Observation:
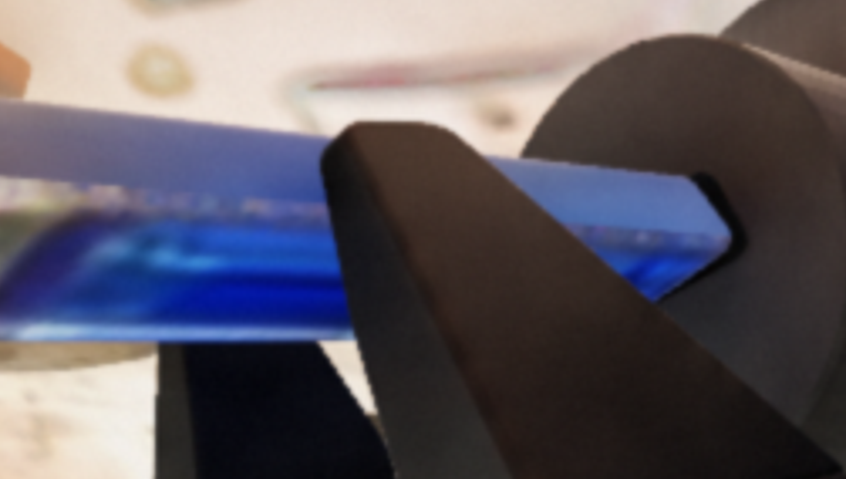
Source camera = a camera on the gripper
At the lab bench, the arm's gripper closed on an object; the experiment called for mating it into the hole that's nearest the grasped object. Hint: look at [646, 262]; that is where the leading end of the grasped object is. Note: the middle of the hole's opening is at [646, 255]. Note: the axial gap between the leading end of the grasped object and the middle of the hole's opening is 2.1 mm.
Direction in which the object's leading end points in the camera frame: [0.82, 0.12, 0.56]
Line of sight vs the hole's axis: 41.8°
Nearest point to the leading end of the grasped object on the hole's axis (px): [632, 253]
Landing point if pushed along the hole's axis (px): [660, 264]
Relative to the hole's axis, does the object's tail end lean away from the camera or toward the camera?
Toward
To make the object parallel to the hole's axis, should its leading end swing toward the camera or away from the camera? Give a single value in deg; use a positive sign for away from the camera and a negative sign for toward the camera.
-1.6
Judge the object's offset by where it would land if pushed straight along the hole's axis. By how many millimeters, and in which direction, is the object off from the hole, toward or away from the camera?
1.9 mm toward the camera
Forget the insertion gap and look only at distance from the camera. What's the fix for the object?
Move it away from the camera.
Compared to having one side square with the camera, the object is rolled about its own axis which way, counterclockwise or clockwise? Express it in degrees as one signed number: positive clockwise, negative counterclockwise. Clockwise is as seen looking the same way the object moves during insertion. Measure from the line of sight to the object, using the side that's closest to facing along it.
-32.1
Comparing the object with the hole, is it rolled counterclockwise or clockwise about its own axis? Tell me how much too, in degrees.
Counterclockwise, 4.4°
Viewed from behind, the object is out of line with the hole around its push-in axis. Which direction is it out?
Counterclockwise
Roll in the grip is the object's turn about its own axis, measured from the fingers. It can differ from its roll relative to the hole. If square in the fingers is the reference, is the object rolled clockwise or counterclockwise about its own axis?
Counterclockwise
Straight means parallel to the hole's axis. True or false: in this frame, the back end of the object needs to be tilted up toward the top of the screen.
True
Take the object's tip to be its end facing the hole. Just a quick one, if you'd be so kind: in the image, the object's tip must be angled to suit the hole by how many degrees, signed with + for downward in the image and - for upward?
+4.9°
